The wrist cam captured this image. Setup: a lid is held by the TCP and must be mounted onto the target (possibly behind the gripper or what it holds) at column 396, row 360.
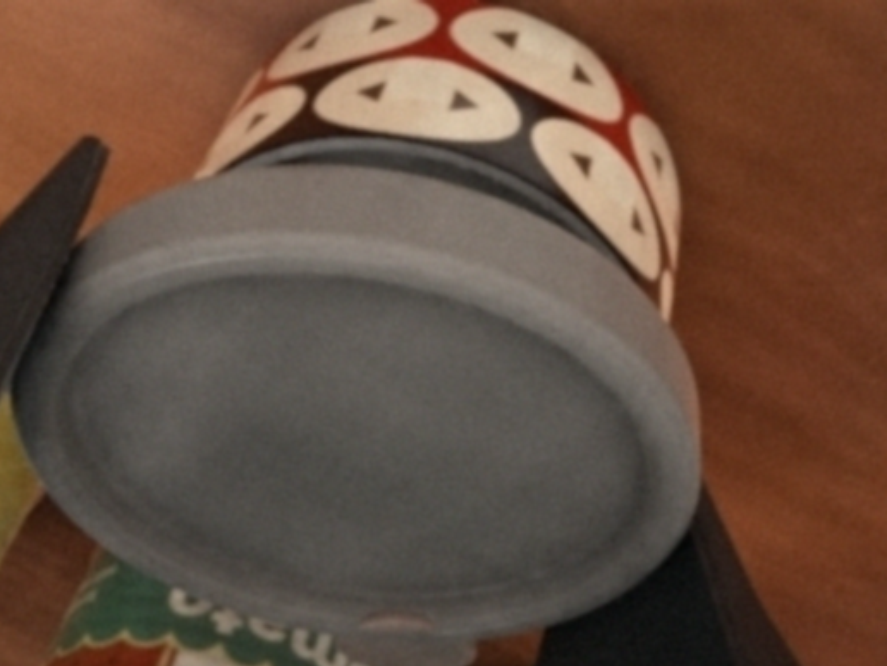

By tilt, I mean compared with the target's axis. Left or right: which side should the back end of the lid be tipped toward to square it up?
Left
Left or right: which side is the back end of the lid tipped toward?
Right
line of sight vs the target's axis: 45°
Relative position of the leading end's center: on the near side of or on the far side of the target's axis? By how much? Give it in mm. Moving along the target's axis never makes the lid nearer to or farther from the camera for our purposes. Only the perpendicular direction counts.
near side, 12 mm
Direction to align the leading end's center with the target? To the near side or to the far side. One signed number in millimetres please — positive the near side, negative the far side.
-12
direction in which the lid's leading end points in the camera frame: [0.13, -0.79, 0.59]
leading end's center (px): [360, 410]
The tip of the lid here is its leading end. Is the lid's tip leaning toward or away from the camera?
It's leaning toward the camera.
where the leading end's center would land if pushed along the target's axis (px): [403, 282]
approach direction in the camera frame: [0.23, -0.70, 0.68]
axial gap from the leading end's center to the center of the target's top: 21 mm
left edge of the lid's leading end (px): [34, 337]
